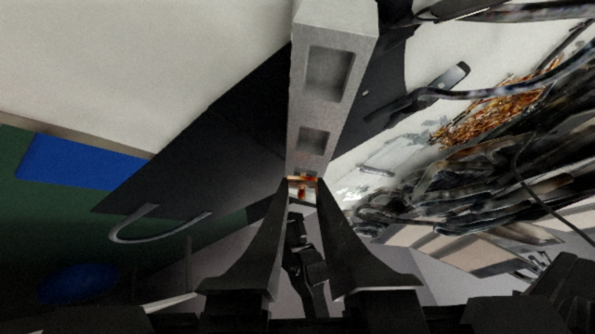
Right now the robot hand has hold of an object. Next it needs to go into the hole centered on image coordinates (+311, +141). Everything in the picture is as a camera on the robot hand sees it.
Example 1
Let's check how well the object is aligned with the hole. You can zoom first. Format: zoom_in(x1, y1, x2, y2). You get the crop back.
zoom_in(230, 100, 350, 220)
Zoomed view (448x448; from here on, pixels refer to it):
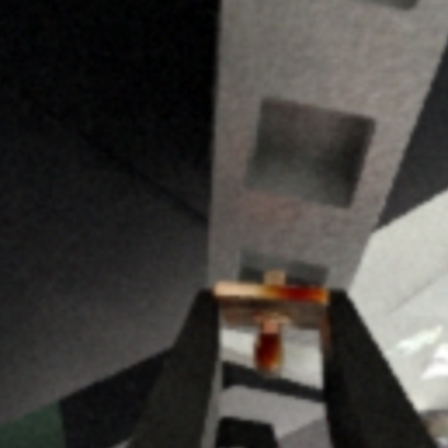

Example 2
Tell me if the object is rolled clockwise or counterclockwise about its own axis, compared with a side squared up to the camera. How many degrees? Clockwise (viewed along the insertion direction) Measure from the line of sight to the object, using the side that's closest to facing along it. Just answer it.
Counterclockwise, 3°

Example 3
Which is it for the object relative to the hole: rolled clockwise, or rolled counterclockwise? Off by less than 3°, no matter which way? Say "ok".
Counterclockwise

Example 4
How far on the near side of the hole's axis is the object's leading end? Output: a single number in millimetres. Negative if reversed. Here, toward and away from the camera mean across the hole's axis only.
-18

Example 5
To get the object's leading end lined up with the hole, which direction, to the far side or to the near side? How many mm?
Near side, 18 mm

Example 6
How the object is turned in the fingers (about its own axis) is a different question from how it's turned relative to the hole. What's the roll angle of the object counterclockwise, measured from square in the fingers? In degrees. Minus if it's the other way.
+5

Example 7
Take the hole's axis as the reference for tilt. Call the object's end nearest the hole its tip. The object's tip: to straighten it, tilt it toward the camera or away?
Away, by 15°.

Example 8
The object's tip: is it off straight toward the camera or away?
Toward, by 15°.

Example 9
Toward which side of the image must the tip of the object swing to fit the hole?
Right

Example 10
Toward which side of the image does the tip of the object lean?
Left

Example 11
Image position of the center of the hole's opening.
[305, 156]

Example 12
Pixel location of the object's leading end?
[274, 273]

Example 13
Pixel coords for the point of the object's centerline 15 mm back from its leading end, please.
[269, 351]

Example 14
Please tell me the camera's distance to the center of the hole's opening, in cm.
13.5 cm

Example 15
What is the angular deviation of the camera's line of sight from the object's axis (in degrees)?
74°

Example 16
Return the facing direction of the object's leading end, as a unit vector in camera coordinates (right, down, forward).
[0.08, -0.95, 0.30]

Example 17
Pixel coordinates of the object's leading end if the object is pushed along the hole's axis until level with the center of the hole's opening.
[288, 212]

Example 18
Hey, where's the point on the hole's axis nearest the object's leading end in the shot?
[291, 221]
